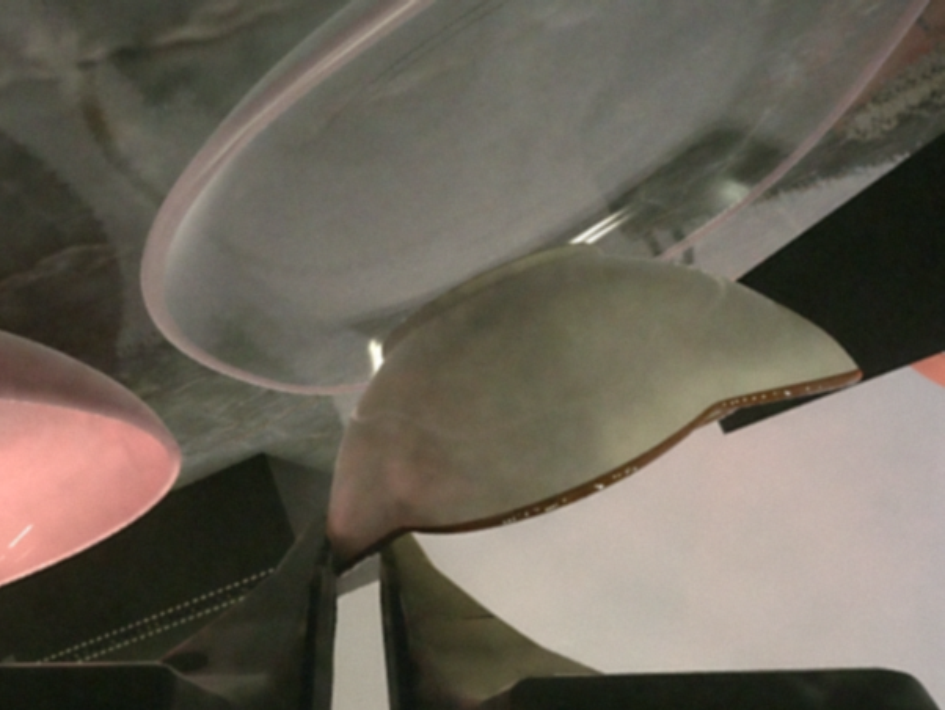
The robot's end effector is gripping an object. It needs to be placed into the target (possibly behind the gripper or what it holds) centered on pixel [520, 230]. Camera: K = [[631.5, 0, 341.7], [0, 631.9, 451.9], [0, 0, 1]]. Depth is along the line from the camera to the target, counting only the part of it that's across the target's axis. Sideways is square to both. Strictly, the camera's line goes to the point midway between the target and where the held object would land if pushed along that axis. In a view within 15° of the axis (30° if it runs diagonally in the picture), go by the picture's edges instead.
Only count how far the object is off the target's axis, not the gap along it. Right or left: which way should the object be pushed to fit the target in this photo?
It should be pushed to the right.
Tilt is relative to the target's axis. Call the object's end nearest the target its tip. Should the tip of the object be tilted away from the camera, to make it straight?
Yes
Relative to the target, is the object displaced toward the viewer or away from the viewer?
Away from the viewer
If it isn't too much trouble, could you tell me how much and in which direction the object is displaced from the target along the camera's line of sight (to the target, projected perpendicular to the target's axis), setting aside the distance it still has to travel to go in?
5.3 mm away from the camera
